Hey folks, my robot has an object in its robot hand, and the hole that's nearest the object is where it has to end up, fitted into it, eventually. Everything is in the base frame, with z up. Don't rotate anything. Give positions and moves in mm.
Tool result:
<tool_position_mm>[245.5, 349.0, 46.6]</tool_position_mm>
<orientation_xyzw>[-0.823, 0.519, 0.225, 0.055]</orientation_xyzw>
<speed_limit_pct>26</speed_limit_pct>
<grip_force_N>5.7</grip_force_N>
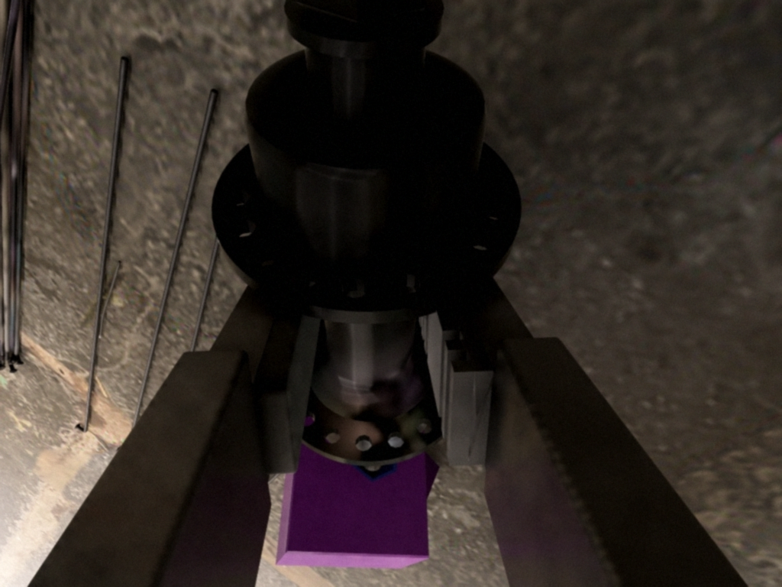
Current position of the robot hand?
[245.5, 349.0, 46.6]
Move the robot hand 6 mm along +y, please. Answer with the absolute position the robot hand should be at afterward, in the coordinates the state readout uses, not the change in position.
[245.5, 355.0, 46.6]
